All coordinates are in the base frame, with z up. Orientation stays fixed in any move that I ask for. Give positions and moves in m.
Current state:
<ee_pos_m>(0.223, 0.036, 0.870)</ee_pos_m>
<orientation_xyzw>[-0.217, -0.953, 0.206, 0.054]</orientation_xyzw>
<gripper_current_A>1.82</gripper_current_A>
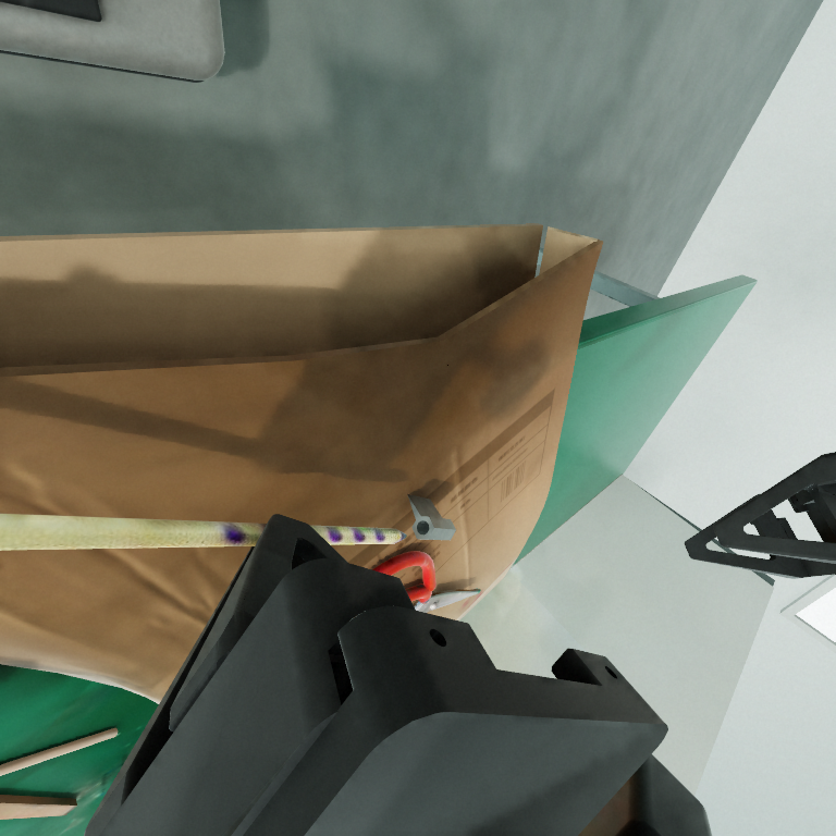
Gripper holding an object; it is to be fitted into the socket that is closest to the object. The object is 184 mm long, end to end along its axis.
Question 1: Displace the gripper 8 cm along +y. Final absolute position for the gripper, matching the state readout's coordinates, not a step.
(0.223, 0.116, 0.870)
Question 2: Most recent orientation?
[-0.217, -0.953, 0.206, 0.054]
